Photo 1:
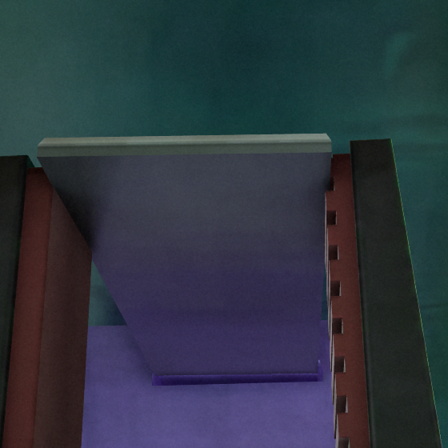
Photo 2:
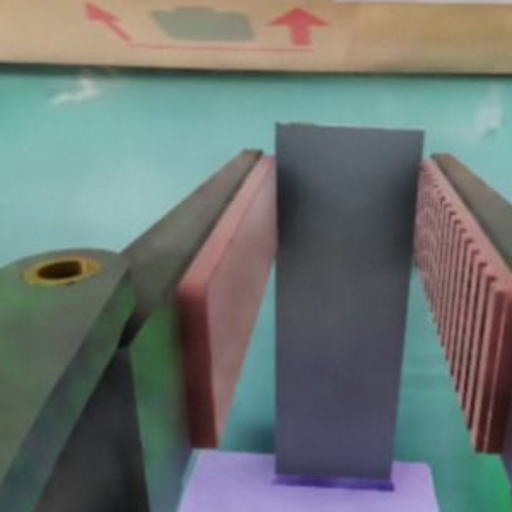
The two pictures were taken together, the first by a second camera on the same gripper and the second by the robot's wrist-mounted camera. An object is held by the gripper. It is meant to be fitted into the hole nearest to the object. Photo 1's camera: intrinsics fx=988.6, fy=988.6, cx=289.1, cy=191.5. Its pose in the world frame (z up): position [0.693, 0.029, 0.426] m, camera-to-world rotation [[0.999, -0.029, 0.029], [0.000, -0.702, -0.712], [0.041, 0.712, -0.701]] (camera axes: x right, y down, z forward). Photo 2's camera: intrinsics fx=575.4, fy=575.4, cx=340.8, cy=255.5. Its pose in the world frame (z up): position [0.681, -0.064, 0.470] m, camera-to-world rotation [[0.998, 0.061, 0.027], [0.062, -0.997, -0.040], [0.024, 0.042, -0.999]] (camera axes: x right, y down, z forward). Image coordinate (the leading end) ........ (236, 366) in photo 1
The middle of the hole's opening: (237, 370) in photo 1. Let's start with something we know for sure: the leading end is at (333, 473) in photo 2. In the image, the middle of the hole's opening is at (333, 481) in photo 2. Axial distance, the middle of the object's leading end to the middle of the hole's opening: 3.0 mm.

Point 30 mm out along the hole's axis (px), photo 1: (231, 313)
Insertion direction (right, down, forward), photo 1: [-0.01, 0.48, 0.88]
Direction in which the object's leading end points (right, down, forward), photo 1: [0.01, 0.42, 0.91]
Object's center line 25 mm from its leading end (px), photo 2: (337, 396)
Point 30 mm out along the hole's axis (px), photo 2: (340, 385)
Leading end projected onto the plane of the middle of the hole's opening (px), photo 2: (332, 482)
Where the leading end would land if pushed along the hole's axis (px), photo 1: (236, 372)
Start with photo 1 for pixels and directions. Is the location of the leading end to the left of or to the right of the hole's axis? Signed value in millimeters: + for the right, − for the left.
-0.2
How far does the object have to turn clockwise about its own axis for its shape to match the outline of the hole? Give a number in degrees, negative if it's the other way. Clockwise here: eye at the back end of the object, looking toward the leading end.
-1
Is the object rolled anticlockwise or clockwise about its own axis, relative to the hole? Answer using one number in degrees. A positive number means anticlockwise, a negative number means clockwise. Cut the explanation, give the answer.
-1
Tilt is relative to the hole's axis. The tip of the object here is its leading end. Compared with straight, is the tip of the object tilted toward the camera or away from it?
The tip is tilted 4° away from the camera.
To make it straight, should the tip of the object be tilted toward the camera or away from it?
The tip should be tilted 4° toward the camera.
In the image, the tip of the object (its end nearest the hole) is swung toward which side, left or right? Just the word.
right
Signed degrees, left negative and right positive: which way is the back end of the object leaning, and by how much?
-2°
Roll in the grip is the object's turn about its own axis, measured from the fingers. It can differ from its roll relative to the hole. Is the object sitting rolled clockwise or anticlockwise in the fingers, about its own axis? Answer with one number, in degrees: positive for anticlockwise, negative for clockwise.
-1
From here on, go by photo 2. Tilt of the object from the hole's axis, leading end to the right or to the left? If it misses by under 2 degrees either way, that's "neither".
neither
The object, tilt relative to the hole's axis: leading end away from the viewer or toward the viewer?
Away
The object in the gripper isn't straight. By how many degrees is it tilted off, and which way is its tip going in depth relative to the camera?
4°, tip away from the camera
